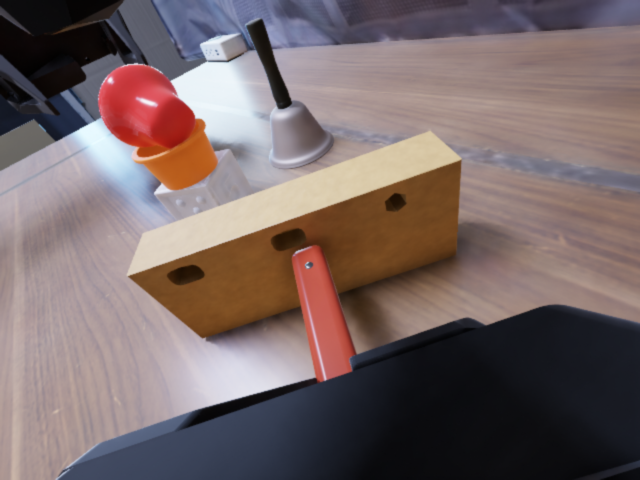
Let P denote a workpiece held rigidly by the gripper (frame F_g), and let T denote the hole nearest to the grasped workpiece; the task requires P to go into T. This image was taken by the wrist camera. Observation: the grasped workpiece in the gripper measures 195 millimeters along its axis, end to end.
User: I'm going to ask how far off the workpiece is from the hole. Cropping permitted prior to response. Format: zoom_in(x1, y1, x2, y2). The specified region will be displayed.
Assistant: zoom_in(220, 160, 410, 350)
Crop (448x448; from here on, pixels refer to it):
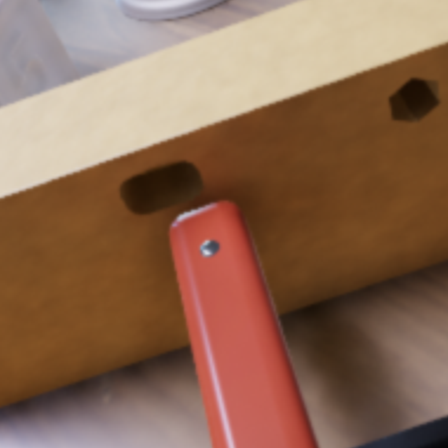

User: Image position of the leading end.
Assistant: x=205, y=216

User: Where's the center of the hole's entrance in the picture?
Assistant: x=161, y=187

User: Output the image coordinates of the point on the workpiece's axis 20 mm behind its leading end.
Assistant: x=223, y=286

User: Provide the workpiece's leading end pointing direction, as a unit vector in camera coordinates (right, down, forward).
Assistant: [-0.22, -0.68, 0.70]

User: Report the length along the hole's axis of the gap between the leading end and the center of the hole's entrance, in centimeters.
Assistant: 0.26 cm

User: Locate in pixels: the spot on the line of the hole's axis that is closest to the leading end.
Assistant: x=162, y=196

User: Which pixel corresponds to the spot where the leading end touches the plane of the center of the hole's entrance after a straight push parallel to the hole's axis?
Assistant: x=203, y=208

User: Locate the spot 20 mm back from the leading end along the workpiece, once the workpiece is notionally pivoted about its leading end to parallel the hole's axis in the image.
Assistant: x=220, y=285

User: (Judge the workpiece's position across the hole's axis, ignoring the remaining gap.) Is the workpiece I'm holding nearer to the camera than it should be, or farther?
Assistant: It's farther than it should be.

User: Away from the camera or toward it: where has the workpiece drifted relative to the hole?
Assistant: Away from it

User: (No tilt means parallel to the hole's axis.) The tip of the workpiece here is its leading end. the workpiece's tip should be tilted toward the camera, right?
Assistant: no
